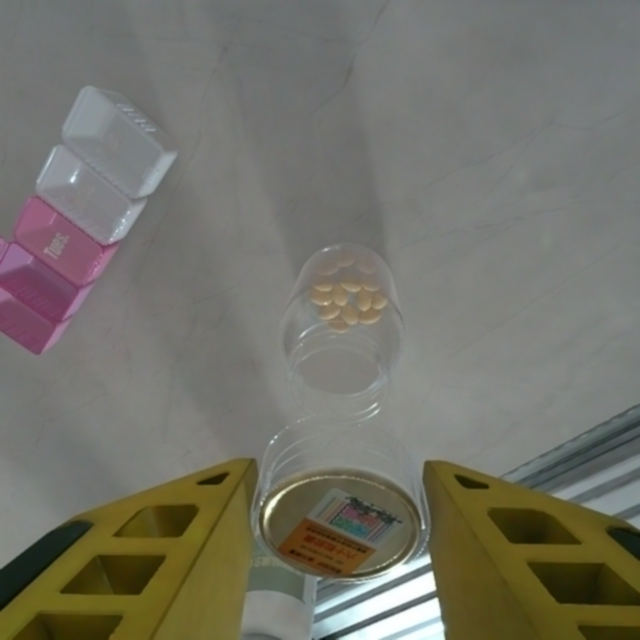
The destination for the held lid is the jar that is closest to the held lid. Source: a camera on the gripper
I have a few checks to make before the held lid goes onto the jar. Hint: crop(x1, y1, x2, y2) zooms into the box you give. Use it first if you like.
crop(220, 290, 520, 590)
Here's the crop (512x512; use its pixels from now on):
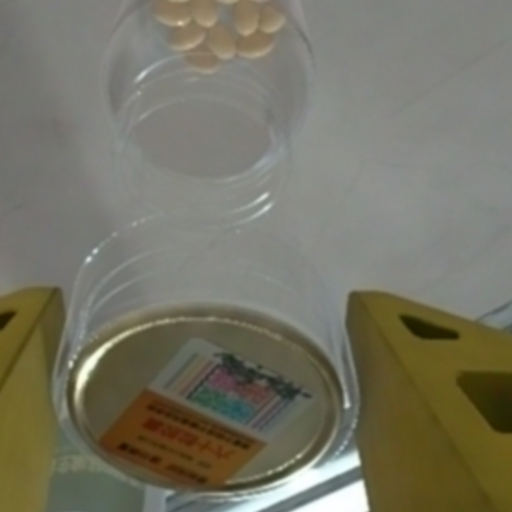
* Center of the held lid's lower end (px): x=204, y=315
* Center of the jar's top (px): x=199, y=169
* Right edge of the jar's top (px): x=289, y=176
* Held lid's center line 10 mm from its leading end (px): x=203, y=375
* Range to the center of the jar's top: 12.3 cm
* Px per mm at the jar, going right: 5.4
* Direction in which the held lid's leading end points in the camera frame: [0.06, -0.43, 0.90]
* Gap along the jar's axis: 30.7 mm
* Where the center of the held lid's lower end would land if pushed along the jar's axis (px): x=211, y=186
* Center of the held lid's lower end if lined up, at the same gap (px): x=188, y=294

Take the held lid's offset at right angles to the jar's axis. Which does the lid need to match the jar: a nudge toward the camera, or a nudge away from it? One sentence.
It needs a nudge toward the camera.

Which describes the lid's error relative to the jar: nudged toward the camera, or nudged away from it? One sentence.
It's nudged away from the camera.

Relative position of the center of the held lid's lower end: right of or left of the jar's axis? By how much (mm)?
2.5 mm right

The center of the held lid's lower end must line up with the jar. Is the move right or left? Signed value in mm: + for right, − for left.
-2.5
